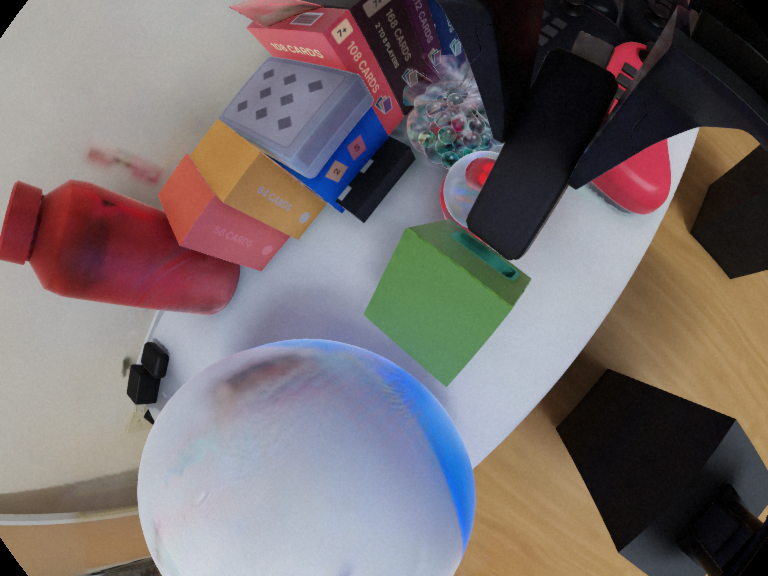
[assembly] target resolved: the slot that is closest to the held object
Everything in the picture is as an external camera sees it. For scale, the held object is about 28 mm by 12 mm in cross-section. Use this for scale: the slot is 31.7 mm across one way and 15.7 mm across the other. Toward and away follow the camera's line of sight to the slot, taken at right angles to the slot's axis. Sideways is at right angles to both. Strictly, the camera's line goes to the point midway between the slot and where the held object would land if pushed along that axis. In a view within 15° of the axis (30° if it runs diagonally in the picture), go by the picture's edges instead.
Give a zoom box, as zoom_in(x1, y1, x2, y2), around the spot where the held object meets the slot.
zoom_in(320, 60, 680, 420)
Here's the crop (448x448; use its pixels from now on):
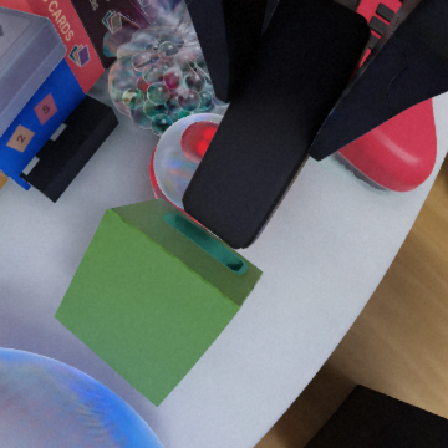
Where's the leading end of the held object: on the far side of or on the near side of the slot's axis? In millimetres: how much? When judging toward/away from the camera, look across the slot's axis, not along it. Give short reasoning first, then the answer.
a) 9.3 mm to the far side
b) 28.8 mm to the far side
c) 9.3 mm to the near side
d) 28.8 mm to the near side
Leading end at (213, 228), slot at (206, 241)
Gap along the axis ≈ 8.5 mm
Pushed straight in, it lands at (200, 248)
Its miss has a component of 8.5 px to the near side
Scale that way ≈ 0.91 px/mm
Offset = 8.5 / 0.91 = 9.3 mm
Final answer: c
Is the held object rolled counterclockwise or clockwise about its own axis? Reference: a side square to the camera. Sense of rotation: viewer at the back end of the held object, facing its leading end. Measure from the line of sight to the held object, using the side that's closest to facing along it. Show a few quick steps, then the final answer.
Across its leading end, its midline runs from (186, 208) to (240, 249)
Square to the camera, that would run from (183, 210) to (242, 247)
So it's rolled about 14° clockwise
Final answer: Clockwise
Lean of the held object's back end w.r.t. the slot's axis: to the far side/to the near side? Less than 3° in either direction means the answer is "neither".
Near side
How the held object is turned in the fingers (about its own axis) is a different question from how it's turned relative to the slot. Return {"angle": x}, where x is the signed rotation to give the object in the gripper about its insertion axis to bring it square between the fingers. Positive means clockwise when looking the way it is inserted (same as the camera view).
{"angle": -6}
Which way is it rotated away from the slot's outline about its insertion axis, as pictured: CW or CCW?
CW
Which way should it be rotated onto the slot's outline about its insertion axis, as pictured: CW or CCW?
CCW
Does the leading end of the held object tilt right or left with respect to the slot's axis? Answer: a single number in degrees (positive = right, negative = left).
1
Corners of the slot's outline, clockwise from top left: (163, 219), (179, 214), (245, 262), (236, 273)
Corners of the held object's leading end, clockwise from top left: (179, 210), (193, 205), (246, 246), (235, 253)
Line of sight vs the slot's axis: 72°
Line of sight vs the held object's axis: 67°
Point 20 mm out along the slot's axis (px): (234, 196)
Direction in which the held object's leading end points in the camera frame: [-0.31, 0.71, 0.63]
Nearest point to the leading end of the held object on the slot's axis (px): (218, 222)
